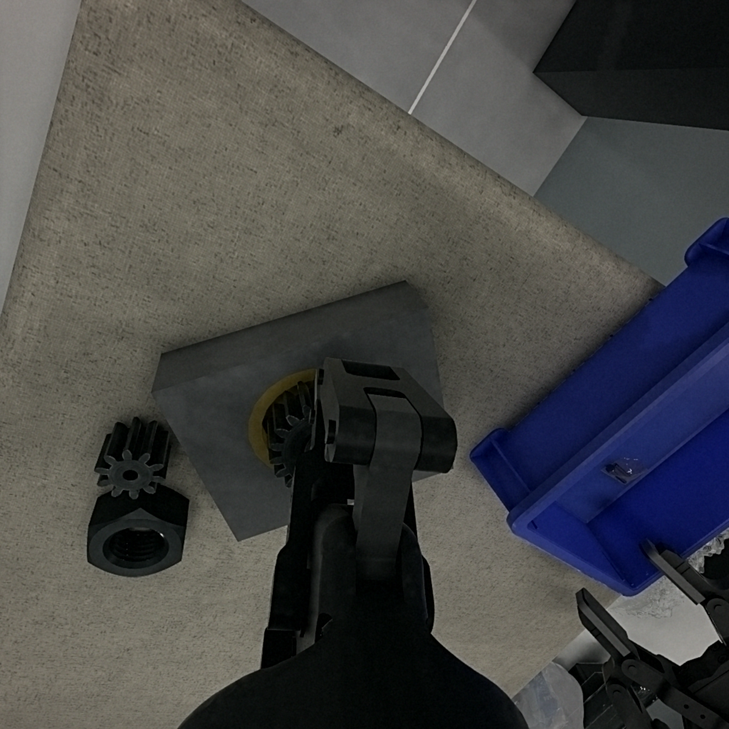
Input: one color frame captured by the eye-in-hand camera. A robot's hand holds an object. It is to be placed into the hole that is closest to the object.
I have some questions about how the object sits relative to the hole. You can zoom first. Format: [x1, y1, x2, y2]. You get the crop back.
[220, 290, 460, 530]
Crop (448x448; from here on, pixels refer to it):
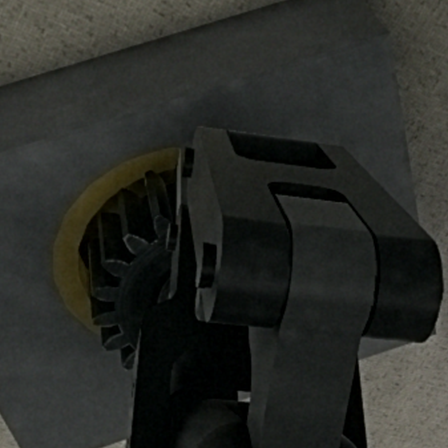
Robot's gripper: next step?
Tilt the object's back end 4° away from the viewer, pivoting on its leading end. Shift the object 2.7 mm to the left and 3.2 mm away from the viewer. Then guide it straight in.
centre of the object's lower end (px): (193, 250)
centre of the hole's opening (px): (182, 255)
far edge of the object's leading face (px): (212, 329)
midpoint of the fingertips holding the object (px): (207, 273)
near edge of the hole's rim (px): (161, 171)
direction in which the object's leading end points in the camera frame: [-0.22, -0.44, 0.87]
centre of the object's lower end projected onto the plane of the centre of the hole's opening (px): (191, 242)
